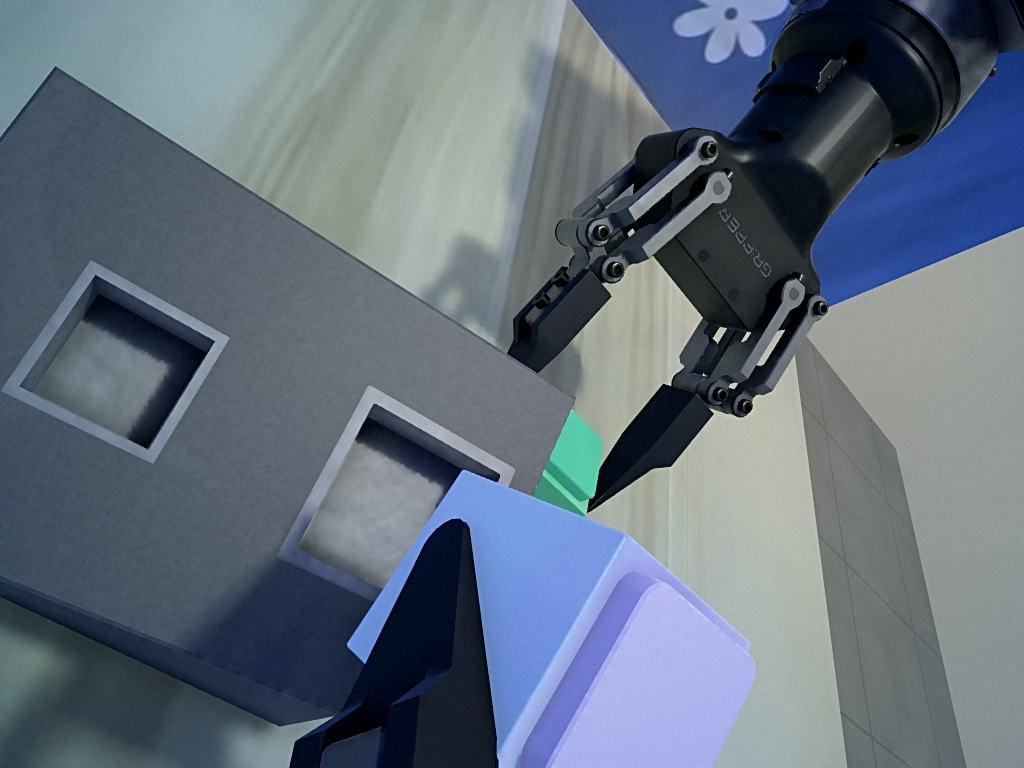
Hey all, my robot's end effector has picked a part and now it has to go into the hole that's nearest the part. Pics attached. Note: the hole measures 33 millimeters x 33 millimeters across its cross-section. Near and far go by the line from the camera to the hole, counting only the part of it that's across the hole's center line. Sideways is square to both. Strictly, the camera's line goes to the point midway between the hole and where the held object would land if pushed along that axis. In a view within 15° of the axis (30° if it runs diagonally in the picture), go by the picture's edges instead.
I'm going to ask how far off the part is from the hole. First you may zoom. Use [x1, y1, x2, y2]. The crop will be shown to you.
[130, 178, 720, 768]
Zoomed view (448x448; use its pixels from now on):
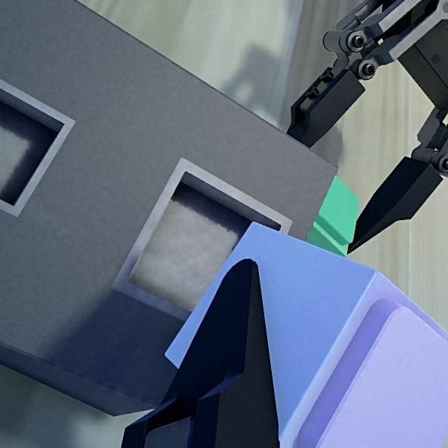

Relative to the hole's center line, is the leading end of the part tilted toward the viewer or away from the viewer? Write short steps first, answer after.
Leading end at x=260, y=319
30 mm back along its center line: x=350, y=378
If it were straight, that would be at x=330, y=349
The difference has a component of 29.7 px away from the viewer
At about 4.9 px/mm, that's 29.7 / 4.9 = 6.1 mm
Its back end leans asin(6.1 / 30) = 12° that way, so its leading end points toward the viewer
=> toward

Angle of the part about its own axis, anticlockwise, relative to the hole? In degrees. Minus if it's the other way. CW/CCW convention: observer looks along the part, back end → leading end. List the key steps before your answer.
Across its leading end, its midline runs from x=219, y=385 to x=299, y=257
Matched to the hole, that would run from x=225, y=388 to x=294, y=254
So it's rolled about 6° clockwise
=> -6

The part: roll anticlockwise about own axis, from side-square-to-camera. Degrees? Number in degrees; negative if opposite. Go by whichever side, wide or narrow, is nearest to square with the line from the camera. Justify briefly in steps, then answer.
Across its leading end, its midline runs from x=219, y=385 to x=299, y=257
Square to the camera, that would run from x=219, y=386 to x=298, y=257
So it's rolled about 1° clockwise
=> -1

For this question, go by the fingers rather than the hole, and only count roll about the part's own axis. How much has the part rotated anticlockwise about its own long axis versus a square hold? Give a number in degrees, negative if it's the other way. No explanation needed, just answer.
0

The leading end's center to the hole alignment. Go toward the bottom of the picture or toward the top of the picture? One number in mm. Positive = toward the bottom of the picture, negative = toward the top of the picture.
-11.6

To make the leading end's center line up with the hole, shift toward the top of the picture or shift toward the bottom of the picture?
up

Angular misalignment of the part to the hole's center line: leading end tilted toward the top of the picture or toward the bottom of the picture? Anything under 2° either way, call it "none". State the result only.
up

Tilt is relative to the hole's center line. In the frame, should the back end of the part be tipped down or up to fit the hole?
up
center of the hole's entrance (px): x=208, y=251
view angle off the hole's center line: 19°
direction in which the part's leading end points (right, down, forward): [-0.56, -0.11, 0.82]
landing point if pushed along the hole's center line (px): x=205, y=296
